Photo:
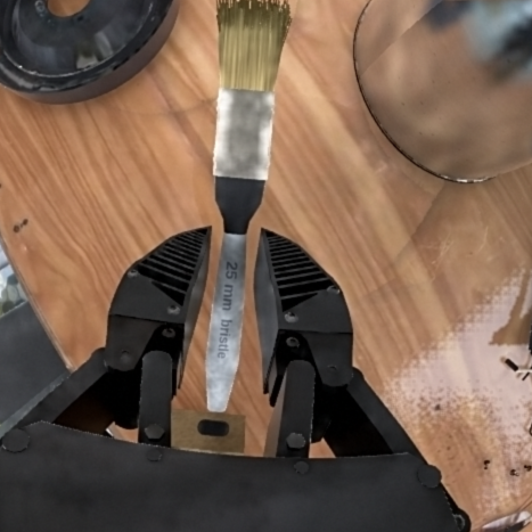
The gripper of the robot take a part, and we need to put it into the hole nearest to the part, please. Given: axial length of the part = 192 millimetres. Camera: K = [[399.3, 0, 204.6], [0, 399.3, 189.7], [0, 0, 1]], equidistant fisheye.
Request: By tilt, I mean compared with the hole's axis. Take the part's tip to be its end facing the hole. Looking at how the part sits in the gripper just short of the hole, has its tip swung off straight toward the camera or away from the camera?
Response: Its tip has swung 15° toward the camera.
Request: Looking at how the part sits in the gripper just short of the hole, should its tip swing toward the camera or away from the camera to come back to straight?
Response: Its tip should swing 15° away from the camera.
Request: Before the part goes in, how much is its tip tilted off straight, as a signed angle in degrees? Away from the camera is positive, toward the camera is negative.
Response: -15°
